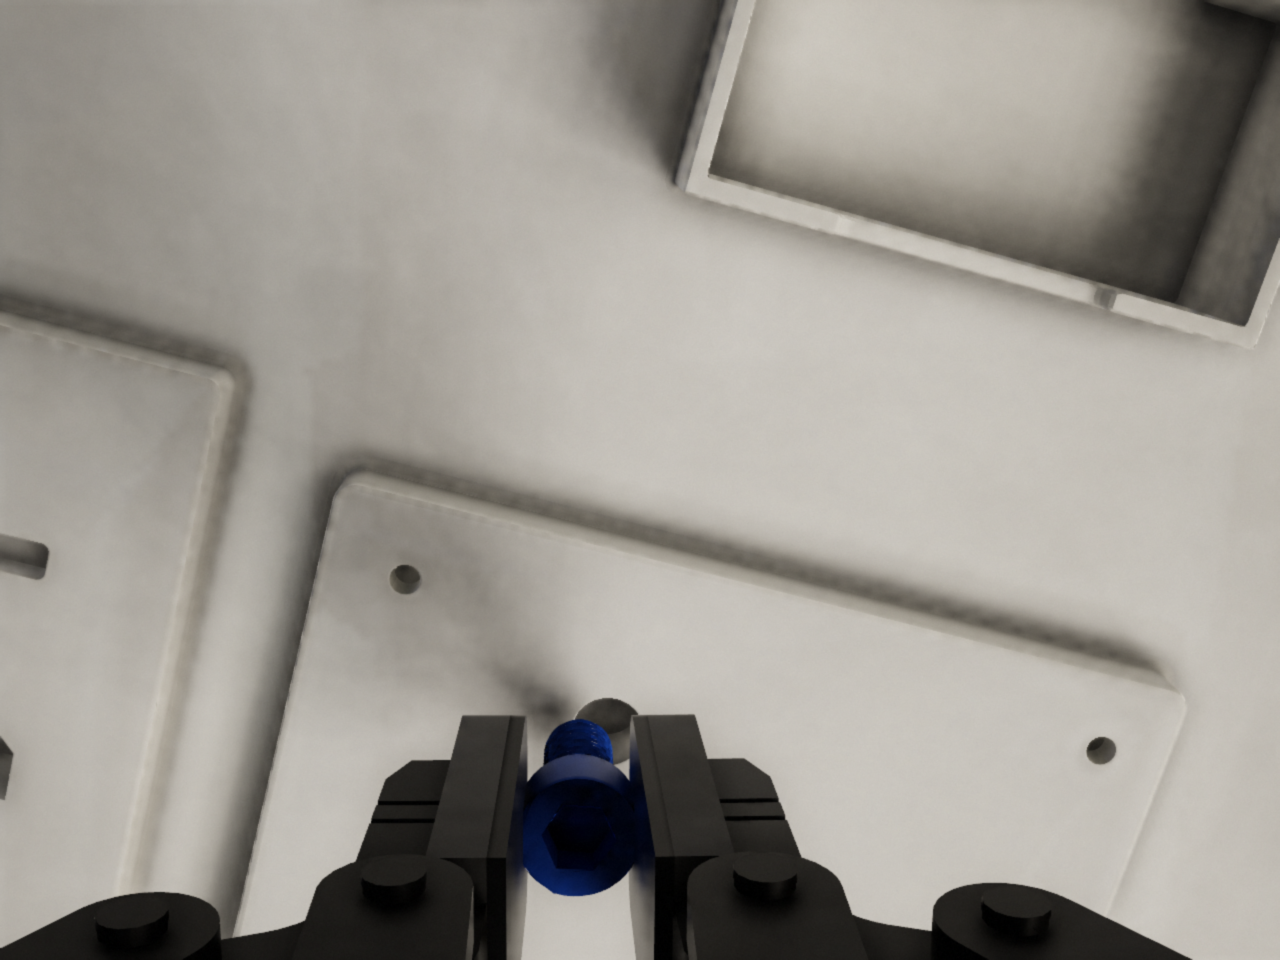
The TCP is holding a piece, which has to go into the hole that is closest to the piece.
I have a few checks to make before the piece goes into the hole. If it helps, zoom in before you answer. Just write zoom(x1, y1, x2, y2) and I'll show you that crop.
zoom(430, 670, 700, 940)
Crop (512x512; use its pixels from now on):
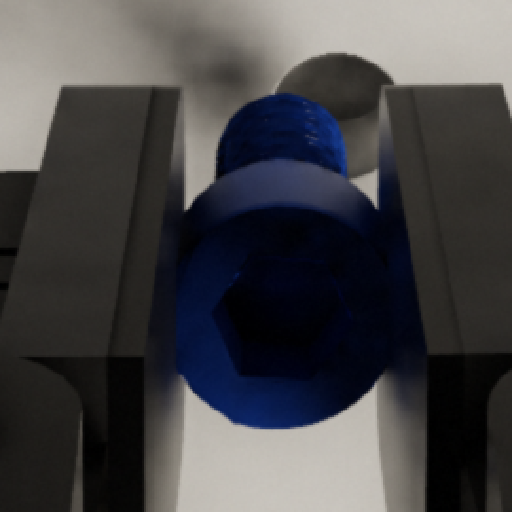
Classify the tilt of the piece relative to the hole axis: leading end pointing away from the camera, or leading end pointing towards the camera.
away
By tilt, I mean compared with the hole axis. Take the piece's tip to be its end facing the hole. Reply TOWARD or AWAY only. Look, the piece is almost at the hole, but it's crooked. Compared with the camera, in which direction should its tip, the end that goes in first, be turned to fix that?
TOWARD
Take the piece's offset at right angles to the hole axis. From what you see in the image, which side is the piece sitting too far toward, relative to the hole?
The left
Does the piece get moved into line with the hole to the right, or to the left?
right
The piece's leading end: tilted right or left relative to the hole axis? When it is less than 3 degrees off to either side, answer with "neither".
neither
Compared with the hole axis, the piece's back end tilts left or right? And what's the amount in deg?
right, 1 degree
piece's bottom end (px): (281, 154)
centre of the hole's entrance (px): (336, 117)
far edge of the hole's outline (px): (335, 180)
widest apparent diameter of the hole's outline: 135 px
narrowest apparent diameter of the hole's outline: 123 px
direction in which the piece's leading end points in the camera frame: [-0.04, -0.13, 0.99]
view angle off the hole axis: 24 degrees
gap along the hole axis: 5.6 mm
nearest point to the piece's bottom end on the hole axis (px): (336, 154)
